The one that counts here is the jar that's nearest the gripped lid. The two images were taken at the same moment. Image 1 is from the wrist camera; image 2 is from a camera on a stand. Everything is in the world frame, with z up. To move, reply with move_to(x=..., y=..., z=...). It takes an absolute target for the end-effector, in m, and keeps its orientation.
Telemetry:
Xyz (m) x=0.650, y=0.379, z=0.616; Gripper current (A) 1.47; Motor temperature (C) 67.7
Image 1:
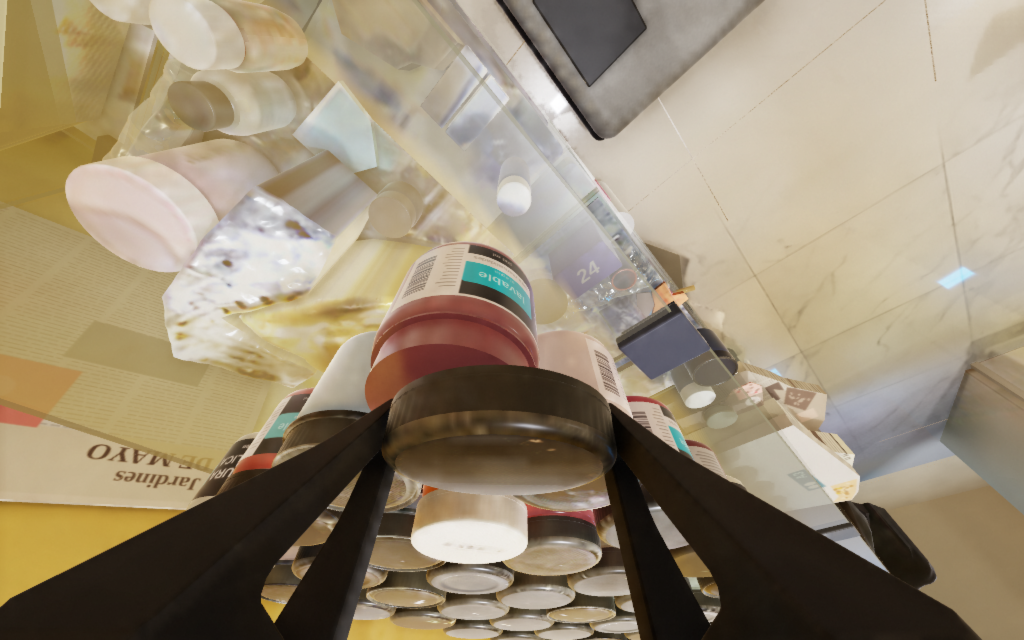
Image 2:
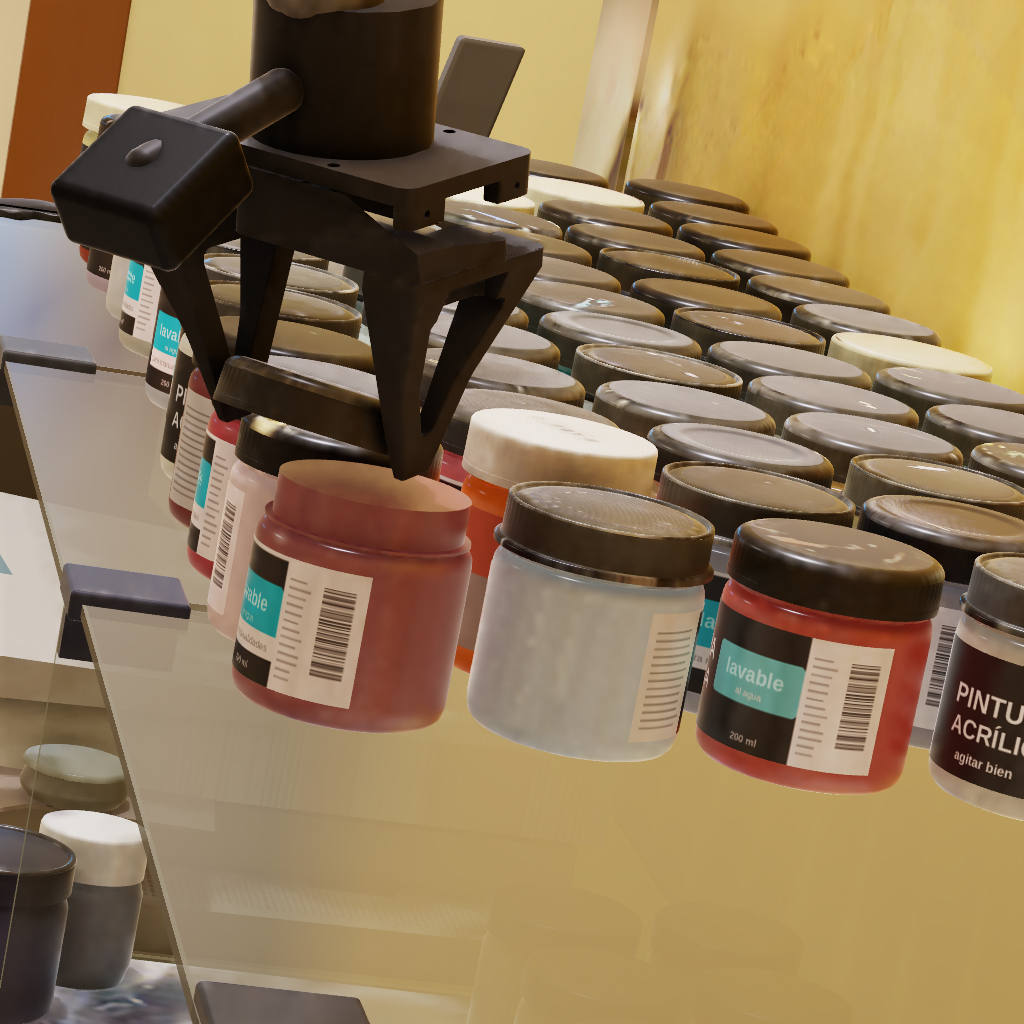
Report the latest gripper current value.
1.47 A
